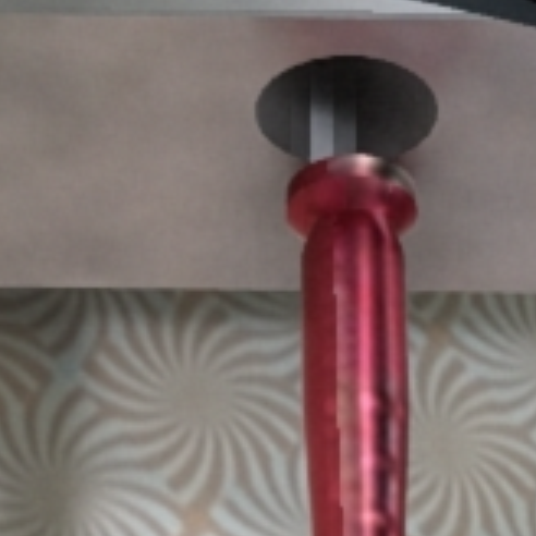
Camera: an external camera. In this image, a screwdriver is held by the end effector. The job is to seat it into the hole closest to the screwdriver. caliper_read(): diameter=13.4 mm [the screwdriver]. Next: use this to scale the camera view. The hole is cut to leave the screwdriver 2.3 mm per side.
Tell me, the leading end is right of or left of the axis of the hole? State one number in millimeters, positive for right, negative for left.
0.4
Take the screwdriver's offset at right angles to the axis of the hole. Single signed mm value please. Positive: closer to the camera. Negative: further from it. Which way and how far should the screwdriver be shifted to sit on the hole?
11.4
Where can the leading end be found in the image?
x=351, y=186
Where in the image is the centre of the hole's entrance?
x=346, y=112
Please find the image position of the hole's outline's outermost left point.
x=254, y=113
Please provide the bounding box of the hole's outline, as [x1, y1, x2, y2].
[255, 55, 438, 166]
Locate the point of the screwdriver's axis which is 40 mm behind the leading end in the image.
x=358, y=528
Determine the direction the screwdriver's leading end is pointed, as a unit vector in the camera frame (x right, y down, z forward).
[-0.01, -0.88, 0.48]
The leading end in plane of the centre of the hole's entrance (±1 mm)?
Yes
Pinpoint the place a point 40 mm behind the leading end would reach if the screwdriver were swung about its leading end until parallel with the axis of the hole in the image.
x=352, y=532
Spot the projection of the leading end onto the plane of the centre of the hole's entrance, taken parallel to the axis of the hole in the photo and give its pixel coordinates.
x=350, y=179
